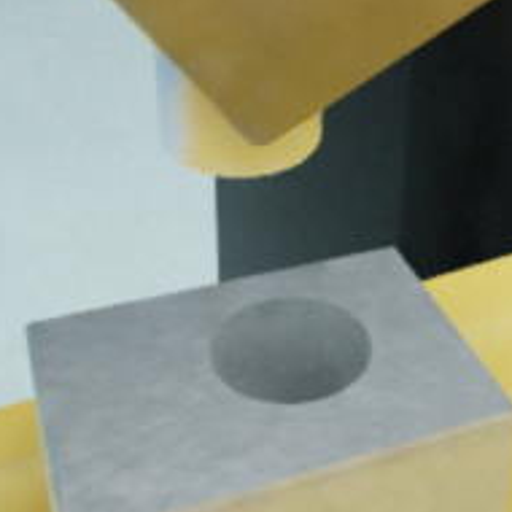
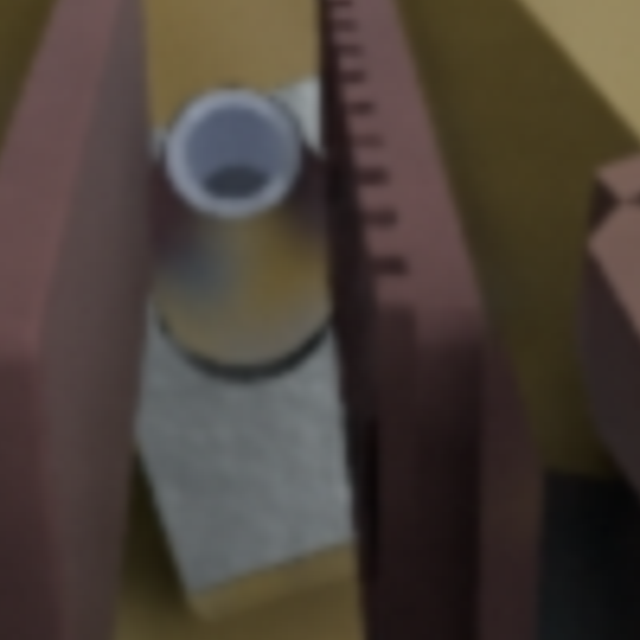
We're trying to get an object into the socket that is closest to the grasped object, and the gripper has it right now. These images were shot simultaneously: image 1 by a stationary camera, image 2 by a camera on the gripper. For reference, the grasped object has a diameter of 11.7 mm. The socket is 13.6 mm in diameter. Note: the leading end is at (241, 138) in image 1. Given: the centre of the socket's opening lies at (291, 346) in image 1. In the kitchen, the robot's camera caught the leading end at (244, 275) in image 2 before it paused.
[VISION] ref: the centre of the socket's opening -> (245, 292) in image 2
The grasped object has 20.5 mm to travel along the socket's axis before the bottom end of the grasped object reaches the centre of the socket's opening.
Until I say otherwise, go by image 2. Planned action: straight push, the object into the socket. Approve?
No. Shift the object 0.8 mm left and 3.9 mm up in the image. Then push it straight in.
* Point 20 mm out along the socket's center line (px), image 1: (293, 138)
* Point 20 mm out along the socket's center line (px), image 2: (232, 218)
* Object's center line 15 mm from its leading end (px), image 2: (238, 208)
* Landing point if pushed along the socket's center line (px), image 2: (255, 343)
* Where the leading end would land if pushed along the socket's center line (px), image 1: (244, 354)
